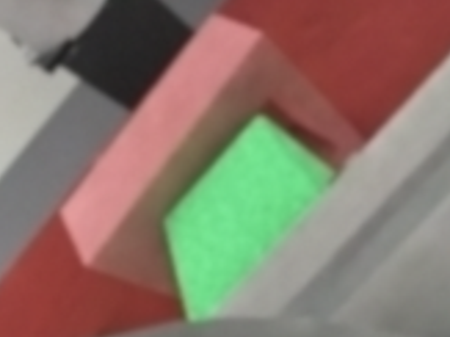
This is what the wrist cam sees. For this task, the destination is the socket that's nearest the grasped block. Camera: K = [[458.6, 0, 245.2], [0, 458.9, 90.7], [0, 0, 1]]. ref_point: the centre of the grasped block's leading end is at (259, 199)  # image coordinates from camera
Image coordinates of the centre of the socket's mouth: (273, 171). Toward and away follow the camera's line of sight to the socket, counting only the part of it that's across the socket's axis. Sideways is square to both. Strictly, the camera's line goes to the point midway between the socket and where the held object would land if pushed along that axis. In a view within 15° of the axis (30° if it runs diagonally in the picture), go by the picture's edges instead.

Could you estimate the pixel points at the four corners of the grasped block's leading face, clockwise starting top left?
(258, 113), (344, 180), (259, 272), (162, 220)

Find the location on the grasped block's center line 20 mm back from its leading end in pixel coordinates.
(276, 230)

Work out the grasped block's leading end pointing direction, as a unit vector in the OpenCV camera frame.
[-0.31, -0.38, 0.87]

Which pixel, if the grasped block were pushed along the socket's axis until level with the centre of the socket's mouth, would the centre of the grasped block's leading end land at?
(245, 187)

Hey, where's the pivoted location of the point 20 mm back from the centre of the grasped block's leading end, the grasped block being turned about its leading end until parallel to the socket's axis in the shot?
(289, 225)

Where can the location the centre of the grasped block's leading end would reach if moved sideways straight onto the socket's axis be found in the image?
(288, 182)

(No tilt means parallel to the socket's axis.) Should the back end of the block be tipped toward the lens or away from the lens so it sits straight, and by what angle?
Away from the lens, 10°

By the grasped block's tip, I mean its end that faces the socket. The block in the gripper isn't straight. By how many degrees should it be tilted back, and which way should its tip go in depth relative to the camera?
10°, tip toward the camera

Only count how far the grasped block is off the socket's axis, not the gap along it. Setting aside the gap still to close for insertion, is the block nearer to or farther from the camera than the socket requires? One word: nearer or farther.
nearer

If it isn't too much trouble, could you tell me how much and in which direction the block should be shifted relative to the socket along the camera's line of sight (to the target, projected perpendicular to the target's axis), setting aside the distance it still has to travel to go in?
8 mm away from the camera

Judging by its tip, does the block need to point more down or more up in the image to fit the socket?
down

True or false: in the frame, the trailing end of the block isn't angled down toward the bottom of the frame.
False

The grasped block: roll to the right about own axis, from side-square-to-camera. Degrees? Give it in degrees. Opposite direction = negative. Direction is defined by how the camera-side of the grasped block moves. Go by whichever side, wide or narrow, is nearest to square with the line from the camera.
-21

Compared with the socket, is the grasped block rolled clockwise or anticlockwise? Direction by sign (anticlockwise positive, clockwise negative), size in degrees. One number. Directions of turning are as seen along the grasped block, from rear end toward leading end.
2
